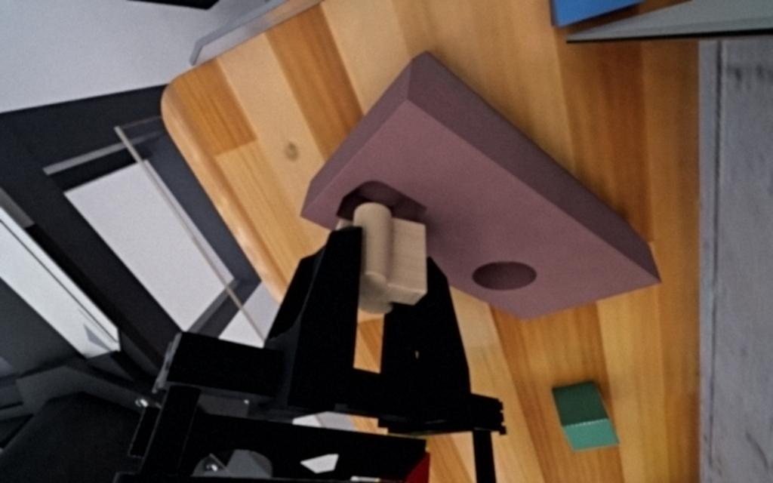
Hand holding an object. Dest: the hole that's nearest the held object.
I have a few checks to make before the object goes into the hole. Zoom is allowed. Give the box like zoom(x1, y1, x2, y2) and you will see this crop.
zoom(310, 150, 500, 340)
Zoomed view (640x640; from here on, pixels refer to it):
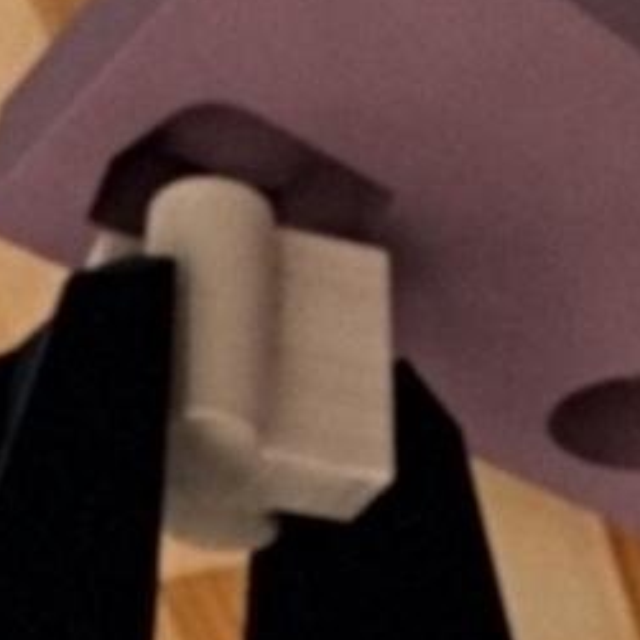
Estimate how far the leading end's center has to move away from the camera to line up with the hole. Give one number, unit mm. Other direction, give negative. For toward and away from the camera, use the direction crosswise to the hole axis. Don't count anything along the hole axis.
1.6
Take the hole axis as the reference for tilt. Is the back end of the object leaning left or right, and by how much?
Right, 4°
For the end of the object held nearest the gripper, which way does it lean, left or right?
right
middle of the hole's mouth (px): (234, 207)
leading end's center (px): (226, 269)
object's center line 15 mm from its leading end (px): (218, 393)
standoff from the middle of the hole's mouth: 9.7 mm
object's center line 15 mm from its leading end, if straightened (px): (207, 392)
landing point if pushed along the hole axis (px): (237, 198)
